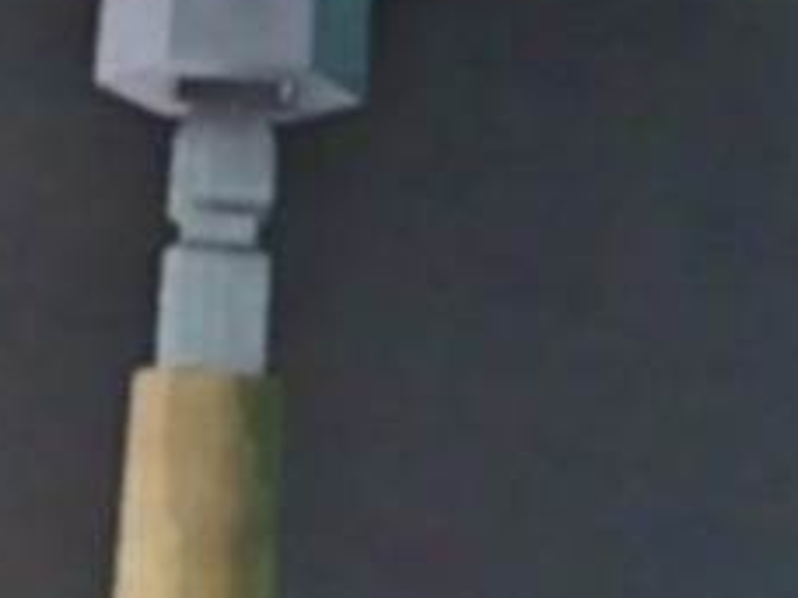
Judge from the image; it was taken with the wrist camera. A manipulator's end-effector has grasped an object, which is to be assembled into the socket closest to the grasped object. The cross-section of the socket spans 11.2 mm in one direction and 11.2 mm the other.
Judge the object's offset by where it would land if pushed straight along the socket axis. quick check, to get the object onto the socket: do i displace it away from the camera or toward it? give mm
toward the camera, 3.2 mm
